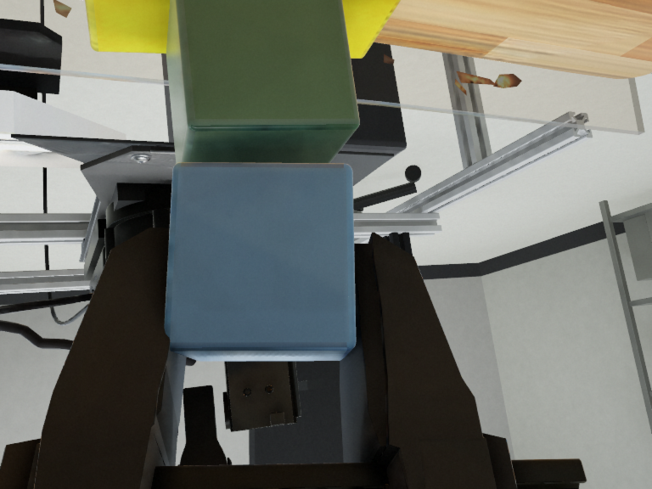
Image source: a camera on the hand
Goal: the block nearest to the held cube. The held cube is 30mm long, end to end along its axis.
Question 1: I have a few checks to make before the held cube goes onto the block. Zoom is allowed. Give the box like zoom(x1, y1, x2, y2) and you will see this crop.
zoom(110, 60, 440, 390)
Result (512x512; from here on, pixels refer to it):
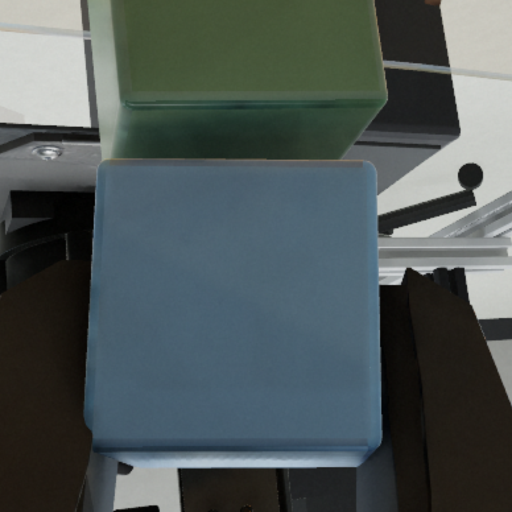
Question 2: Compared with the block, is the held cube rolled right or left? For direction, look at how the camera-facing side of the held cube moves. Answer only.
left
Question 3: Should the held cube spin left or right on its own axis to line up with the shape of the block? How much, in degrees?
right, 14°
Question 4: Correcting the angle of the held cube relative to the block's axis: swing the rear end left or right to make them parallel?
right
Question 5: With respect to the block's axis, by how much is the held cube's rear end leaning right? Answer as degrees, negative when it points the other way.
-7
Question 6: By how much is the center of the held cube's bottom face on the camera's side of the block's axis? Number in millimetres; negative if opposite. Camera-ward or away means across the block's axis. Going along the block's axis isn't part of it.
0.1
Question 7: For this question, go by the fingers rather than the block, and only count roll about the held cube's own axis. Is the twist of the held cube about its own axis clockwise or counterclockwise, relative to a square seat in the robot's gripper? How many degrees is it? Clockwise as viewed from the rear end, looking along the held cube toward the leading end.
counterclockwise, 6°
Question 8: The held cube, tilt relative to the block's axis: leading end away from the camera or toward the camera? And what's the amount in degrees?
away, 1°
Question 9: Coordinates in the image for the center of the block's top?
(237, 154)
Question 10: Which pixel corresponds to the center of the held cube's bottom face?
(244, 200)
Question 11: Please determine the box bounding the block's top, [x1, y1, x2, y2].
[103, 102, 394, 198]
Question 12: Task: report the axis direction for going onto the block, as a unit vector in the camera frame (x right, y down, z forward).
[-0.13, -0.97, 0.20]
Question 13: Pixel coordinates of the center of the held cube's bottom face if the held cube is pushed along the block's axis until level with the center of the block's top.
(239, 153)
